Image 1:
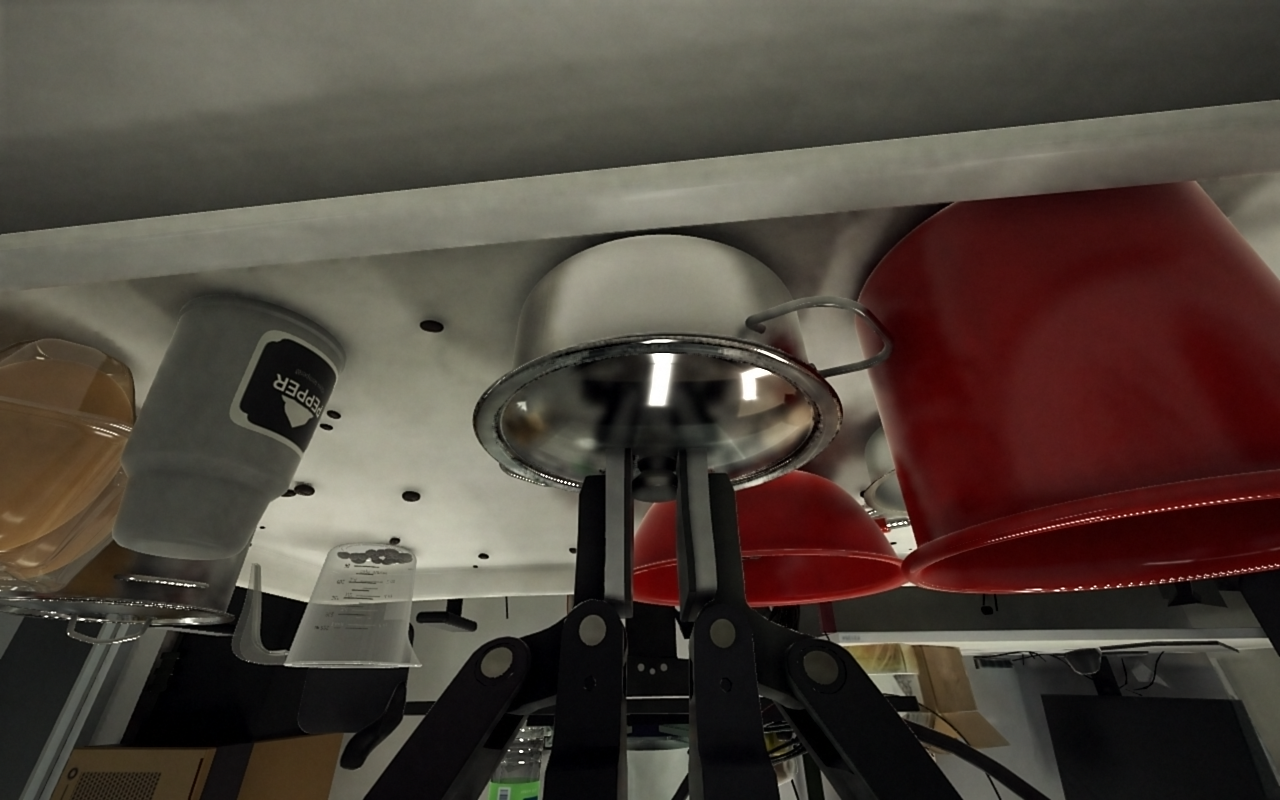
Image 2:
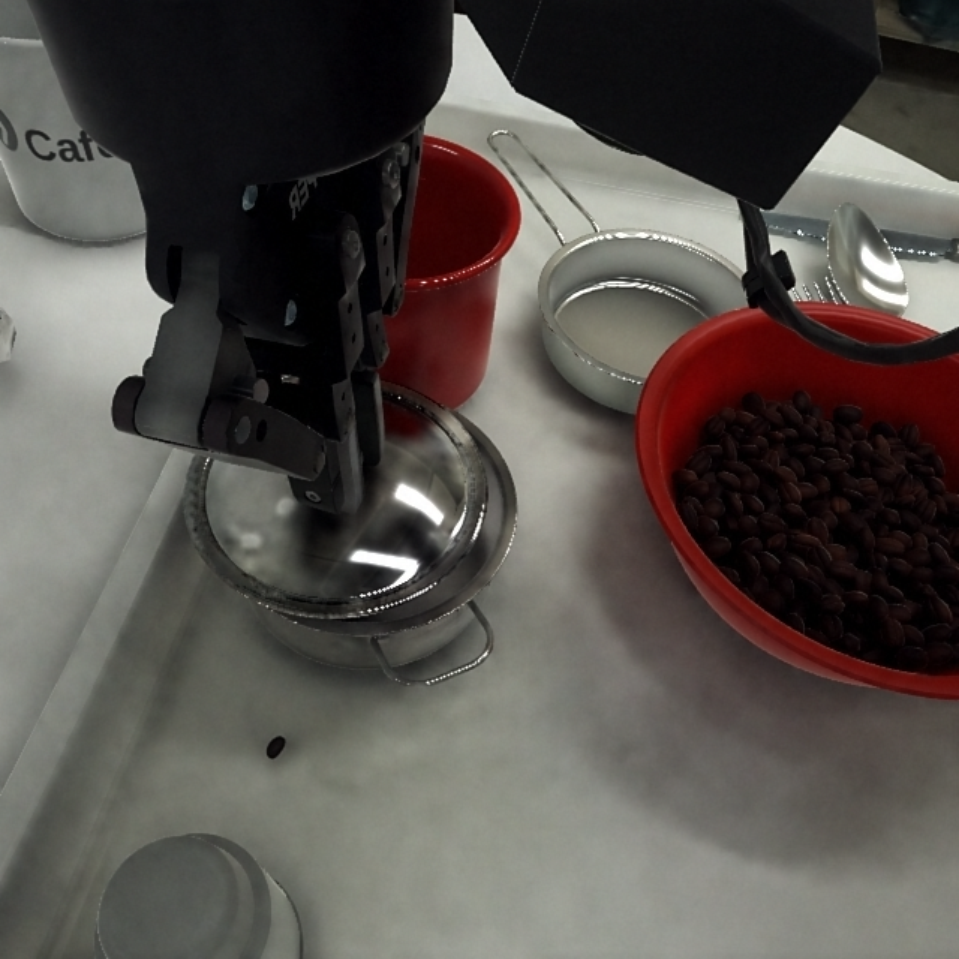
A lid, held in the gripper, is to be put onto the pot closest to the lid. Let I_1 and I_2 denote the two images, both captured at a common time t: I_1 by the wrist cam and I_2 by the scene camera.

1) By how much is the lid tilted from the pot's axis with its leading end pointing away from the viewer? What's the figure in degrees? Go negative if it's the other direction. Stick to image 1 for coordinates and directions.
-1

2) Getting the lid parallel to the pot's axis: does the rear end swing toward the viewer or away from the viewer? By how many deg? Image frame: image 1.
toward, 1°

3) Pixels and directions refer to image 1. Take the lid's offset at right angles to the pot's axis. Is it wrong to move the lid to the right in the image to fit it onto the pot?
No

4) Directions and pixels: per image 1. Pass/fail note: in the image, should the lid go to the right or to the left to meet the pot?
To the right

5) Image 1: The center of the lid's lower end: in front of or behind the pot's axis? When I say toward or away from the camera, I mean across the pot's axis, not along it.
in front

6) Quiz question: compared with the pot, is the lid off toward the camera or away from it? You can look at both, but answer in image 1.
Toward it
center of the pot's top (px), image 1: (660, 436)
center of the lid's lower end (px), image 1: (655, 435)
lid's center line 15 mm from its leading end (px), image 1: (656, 487)
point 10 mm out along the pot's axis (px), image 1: (661, 467)
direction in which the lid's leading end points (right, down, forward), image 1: [-0.01, -0.87, 0.49]
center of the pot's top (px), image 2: (367, 498)
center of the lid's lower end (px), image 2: (338, 487)
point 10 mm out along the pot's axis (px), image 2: (367, 480)
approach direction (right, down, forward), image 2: [-0.09, 0.60, 0.80]
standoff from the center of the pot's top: 4.2 mm
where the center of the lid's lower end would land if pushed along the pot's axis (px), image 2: (338, 495)
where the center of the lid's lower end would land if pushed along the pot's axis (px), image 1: (655, 421)
